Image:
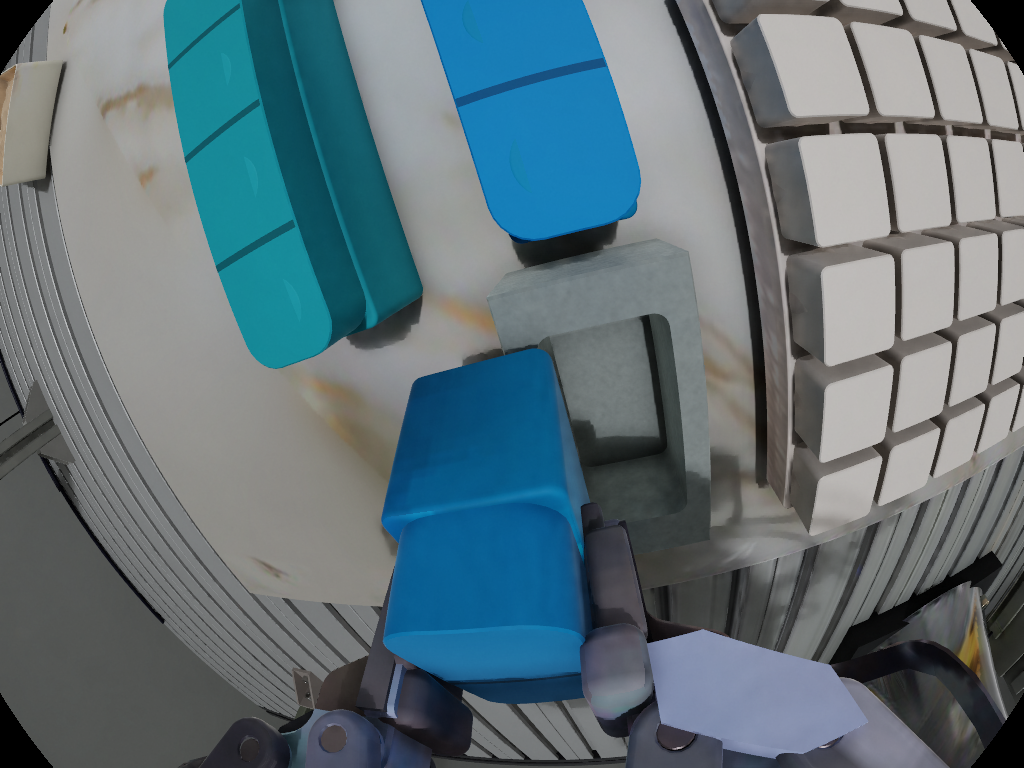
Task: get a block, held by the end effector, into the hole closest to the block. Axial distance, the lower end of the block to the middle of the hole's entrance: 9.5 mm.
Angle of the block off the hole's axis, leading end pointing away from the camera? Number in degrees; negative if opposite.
-12.5

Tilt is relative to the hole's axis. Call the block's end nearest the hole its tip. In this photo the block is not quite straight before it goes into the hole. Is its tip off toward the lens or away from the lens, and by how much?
Toward the lens, 12.5°

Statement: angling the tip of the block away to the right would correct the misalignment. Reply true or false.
true

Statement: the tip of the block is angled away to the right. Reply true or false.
false

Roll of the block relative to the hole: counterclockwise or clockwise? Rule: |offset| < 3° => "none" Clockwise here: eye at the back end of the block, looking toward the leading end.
none

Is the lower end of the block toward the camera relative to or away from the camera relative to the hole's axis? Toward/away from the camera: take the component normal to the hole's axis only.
away

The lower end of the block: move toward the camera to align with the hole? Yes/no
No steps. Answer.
yes
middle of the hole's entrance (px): (622, 437)
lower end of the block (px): (515, 460)
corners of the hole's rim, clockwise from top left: (533, 339), (667, 310), (687, 510), (584, 529)
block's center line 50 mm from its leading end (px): (520, 648)
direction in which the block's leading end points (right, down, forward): [-0.01, -0.60, 0.80]
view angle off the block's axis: 47.4°
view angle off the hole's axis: 32.9°
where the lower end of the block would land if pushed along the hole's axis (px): (519, 440)
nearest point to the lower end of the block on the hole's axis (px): (626, 456)
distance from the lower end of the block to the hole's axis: 29.1 mm
